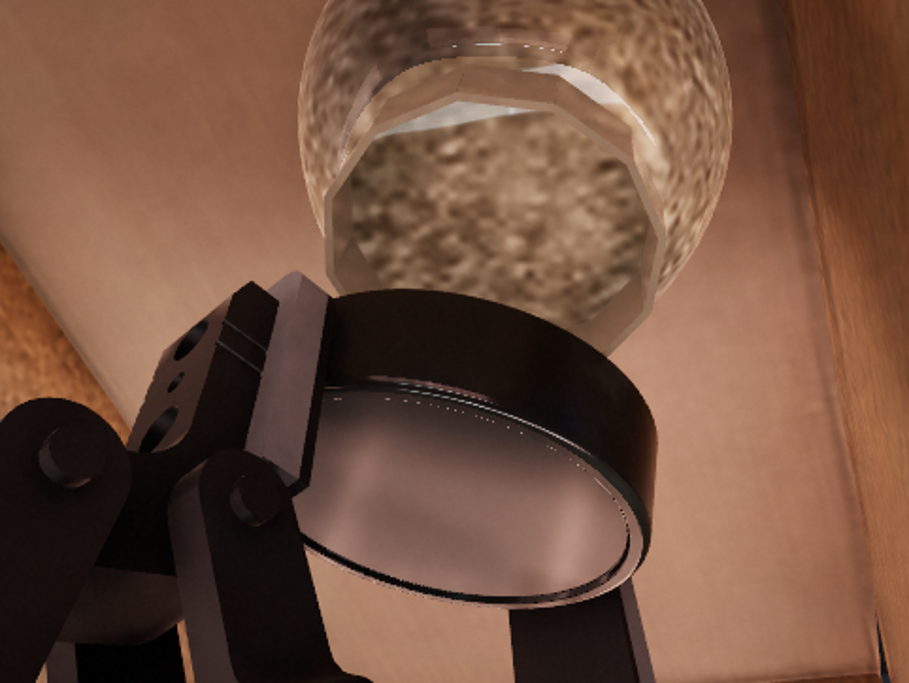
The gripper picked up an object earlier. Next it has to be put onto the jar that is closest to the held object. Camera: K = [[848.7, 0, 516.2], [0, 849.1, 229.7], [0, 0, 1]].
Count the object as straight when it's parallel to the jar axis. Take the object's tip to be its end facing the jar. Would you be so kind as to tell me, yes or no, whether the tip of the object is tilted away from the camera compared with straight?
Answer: No
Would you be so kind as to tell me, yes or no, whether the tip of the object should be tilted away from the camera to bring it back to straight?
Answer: Yes
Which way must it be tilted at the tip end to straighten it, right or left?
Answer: left
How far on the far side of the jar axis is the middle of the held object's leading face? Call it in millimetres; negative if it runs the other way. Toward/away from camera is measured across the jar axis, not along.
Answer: 22.4
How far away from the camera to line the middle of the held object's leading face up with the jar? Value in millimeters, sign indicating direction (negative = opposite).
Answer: -22.4
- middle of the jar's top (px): [491, 257]
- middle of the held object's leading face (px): [458, 422]
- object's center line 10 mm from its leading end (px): [443, 476]
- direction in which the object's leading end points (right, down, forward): [0.18, -0.69, 0.71]
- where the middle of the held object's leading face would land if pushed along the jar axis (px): [471, 359]
